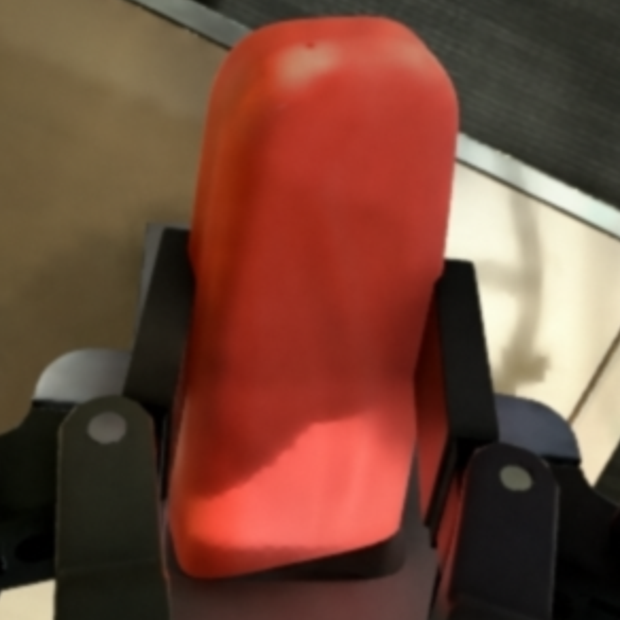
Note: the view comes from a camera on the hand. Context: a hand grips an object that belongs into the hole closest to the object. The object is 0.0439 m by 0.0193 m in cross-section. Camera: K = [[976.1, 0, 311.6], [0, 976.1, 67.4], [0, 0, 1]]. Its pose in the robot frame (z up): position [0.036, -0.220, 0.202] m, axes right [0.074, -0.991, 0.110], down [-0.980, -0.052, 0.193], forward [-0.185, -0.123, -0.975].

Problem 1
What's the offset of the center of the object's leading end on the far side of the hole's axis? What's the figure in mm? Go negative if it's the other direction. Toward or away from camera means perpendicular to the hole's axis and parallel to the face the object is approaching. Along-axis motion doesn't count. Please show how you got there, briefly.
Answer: Leading end at (285,518), hole at (284,527)
Gap along the axis ≈ 2.8 mm
Pushed straight in, it lands at (284,528)
Its miss has a component of 0.8 px towards the camera
Scale that way ≈ 4.55 px/mm
Offset = 0.8 / 4.55 = 0.2 mm
So: -0.2
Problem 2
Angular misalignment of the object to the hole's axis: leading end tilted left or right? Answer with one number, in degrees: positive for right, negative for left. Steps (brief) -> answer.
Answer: Leading end at (285,518)
50 mm back along its center line: (307,325)
If it were straight, that would be at (312,325)
The difference has a component of 4.7 px left
At about 5.91 px/mm, that's 4.7 / 5.91 = 0.8 mm
Its tail end leans asin(0.8 / 50) = 1° that way, so its leading end points right
So: 1
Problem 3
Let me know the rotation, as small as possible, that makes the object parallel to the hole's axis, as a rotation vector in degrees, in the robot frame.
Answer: [0, 0, -1]
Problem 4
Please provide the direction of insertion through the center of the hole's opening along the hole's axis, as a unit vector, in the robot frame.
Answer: [-0.95, 0.00, -0.30]
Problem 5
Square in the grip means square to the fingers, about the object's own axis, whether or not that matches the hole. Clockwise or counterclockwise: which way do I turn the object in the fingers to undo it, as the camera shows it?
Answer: clockwise
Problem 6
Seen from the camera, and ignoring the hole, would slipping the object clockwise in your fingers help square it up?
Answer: Yes
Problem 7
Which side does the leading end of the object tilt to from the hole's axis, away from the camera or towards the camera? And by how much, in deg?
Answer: 0 degrees
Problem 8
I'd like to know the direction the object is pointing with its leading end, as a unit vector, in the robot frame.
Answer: [-0.95, -0.02, -0.31]
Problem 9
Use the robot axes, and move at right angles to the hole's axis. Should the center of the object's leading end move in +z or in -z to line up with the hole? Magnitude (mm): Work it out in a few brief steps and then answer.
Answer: Move right ≈ 0.1 mm, along [-0.05, -0.98, 0.17]
Move away from the camera ≈ 0.2 mm, along [0.30, -0.18, -0.94]
z: 0.1 × 0.17 + 0.2 × -0.94 = -0.2 mm
So: -z, 0.2 mm
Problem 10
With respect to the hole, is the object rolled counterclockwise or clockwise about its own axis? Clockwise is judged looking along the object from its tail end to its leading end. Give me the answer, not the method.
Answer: counterclockwise
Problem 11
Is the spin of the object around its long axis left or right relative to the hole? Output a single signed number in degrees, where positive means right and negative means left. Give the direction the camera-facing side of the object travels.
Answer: 13
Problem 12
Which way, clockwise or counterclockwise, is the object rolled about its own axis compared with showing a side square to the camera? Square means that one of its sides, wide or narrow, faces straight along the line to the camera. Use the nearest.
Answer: counterclockwise
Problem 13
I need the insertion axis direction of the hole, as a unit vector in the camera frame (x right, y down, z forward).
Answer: [-0.10, 0.87, 0.47]
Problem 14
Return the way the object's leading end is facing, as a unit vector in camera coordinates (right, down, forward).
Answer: [-0.09, 0.87, 0.48]
